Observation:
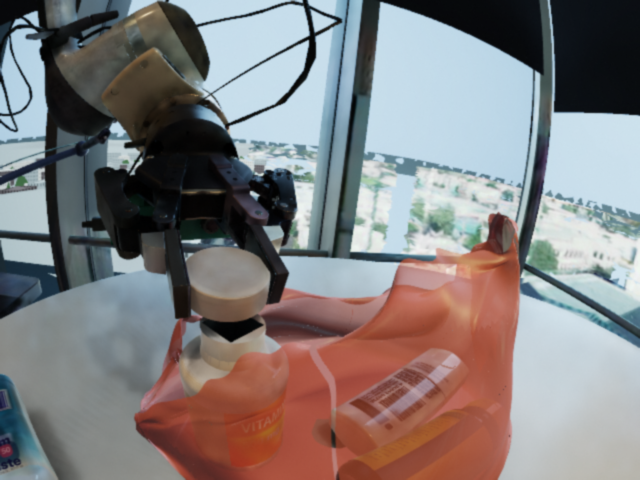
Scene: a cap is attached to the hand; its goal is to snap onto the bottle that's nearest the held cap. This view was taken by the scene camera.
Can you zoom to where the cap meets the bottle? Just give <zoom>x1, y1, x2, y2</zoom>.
<zoom>160, 230, 300, 370</zoom>
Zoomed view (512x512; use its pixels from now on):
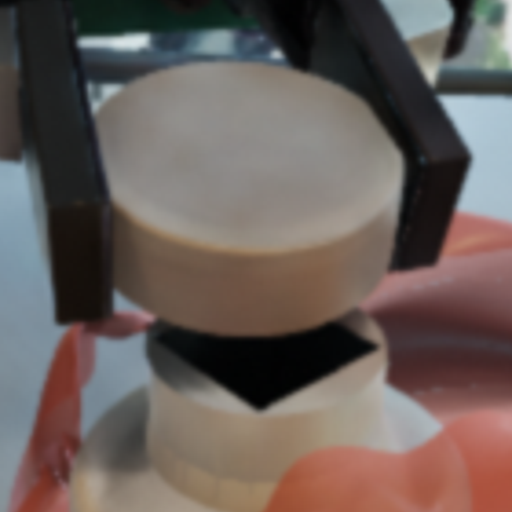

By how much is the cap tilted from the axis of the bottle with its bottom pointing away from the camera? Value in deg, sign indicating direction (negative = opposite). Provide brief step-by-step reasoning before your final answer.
Bottom at [239, 226]
10 mm back along its center line: [243, 162]
If it were straight, that would be at [240, 153]
The difference has a component of 6.9 px toward the camera
At about 3.25 px/mm, that's 6.9 / 3.25 = 2.1 mm
Its top leans asin(2.1 / 10) = 12° that way, so its bottom points away from the camera
So: 12

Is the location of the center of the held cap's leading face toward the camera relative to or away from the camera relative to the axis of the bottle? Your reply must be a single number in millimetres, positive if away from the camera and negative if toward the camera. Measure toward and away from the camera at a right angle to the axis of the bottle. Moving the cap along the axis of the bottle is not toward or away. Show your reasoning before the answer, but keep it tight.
Bottom at [239, 226], bottle at [265, 342]
Gap along the axis ≈ 13.3 mm
Pushed straight on, it lands at [241, 316]
Its miss has a component of 26.1 px away from the camera
Scale that way ≈ 4.12 px/mm
Offset = 26.1 / 4.12 = 6.3 mm
So: 6.3

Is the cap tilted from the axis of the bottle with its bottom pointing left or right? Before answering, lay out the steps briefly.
Bottom at [239, 226]
10 mm back along its center line: [243, 162]
If it were straight, that would be at [240, 153]
The difference has a component of 3.6 px right
At about 8.13 px/mm, that's 3.6 / 8.13 = 0.4 mm
Its top leans asin(0.4 / 10) = 2° that way, so its bottom points left
So: left

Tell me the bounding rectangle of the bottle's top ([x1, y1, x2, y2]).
[145, 282, 387, 415]

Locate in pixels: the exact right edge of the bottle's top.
[387, 342]

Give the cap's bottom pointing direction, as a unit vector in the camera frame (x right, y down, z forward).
[-0.22, 0.87, 0.44]

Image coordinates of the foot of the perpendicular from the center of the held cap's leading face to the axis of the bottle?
[265, 250]

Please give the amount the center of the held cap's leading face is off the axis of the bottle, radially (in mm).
7.1 mm
